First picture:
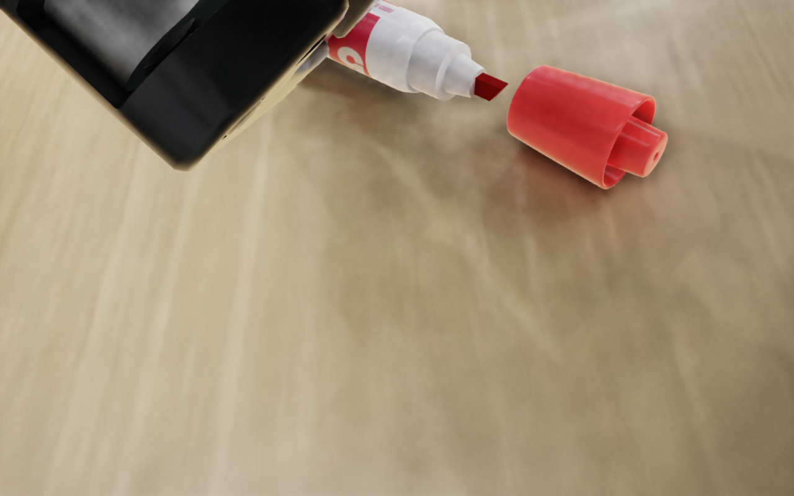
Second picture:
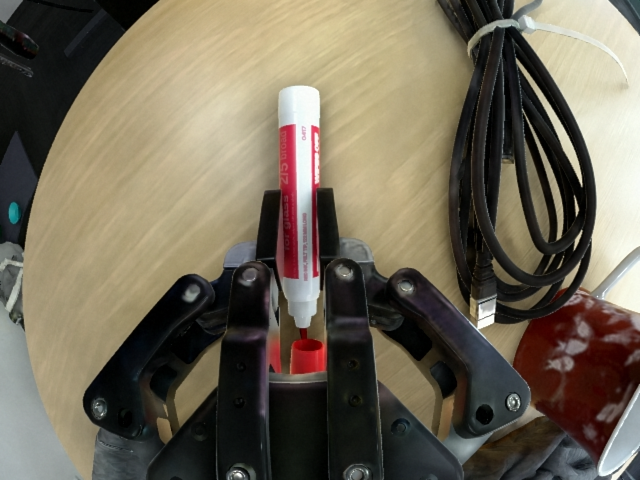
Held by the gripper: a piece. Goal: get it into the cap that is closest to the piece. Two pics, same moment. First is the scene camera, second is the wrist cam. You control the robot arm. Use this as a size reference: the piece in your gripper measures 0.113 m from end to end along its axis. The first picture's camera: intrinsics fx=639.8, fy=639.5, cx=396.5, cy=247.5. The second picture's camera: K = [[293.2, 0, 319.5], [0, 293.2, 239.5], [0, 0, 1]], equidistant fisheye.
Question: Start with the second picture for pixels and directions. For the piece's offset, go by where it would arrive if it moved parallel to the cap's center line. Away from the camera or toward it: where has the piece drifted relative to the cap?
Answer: Toward it
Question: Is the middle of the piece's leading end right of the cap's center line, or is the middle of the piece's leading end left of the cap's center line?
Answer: Left
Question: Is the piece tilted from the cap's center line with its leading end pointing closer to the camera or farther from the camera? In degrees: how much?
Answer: 1° farther
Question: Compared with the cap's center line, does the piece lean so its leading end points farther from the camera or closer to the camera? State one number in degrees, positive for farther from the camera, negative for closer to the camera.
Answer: 1
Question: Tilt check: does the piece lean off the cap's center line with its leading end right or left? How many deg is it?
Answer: 1° right
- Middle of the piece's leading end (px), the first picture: [504, 91]
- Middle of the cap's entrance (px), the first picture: [529, 100]
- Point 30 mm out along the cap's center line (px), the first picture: [417, 52]
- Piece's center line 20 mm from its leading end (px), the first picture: [428, 58]
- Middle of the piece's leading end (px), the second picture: [303, 338]
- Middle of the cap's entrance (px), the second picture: [307, 345]
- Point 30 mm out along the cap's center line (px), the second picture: [307, 285]
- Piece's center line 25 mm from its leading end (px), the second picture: [302, 287]
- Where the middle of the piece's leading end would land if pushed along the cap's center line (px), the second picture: [303, 347]
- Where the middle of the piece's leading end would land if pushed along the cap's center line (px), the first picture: [523, 99]
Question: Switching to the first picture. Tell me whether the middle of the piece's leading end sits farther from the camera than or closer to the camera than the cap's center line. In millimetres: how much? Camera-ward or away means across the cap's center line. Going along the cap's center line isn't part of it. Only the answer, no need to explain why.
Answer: 3 mm closer
